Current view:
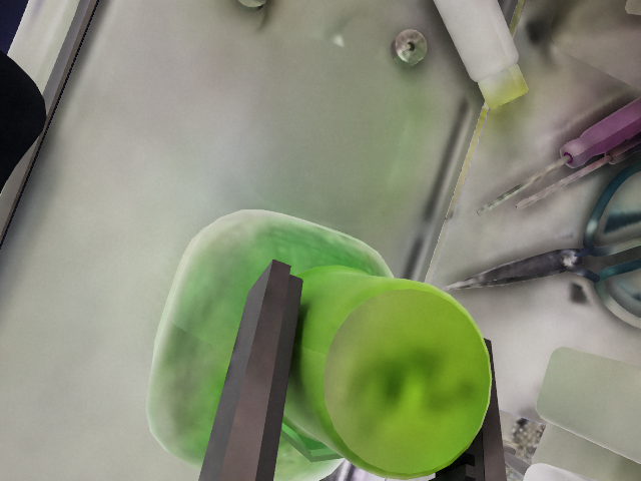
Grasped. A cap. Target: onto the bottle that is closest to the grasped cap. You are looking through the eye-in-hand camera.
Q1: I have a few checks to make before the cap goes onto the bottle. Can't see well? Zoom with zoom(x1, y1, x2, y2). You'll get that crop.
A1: zoom(100, 81, 500, 481)
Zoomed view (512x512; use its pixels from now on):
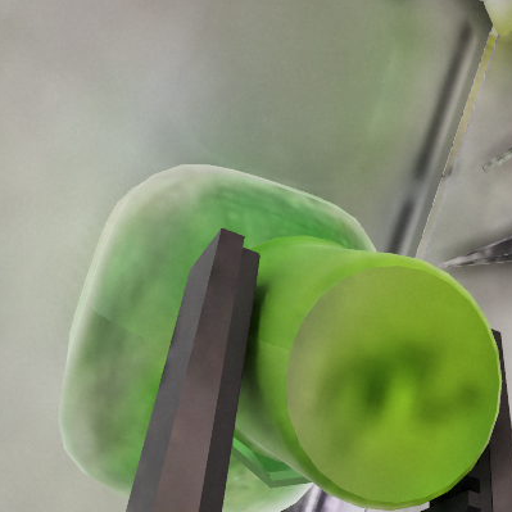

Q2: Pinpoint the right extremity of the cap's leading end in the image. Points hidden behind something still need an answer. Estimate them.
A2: (399, 340)

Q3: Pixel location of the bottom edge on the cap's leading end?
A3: (303, 459)

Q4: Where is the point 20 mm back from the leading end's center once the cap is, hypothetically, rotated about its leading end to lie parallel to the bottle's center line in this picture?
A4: (337, 369)

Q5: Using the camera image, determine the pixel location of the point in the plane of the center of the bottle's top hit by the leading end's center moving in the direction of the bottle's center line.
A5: (270, 327)

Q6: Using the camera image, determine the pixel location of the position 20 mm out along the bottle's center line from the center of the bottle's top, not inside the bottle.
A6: (328, 439)

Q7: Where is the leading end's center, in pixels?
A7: (300, 345)

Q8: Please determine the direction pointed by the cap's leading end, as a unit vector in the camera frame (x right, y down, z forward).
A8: [-0.33, 0.09, 0.94]

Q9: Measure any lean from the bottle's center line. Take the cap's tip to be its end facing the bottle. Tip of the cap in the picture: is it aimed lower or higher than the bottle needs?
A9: lower

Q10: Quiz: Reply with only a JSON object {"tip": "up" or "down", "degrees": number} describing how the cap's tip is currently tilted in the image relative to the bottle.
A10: {"tip": "down", "degrees": 5}

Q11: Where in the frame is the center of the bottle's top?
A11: (297, 411)

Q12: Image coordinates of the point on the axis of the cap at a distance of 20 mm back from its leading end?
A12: (349, 355)

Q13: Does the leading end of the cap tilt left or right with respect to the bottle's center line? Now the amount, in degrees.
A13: 5 degrees left

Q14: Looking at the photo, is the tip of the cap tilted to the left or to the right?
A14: To the left.

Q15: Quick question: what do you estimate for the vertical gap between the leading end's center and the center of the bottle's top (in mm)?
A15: 21.9

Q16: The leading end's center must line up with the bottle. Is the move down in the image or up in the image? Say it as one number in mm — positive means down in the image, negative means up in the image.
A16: +16.6

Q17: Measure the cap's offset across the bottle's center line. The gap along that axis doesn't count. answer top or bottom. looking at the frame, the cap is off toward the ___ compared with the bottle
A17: top
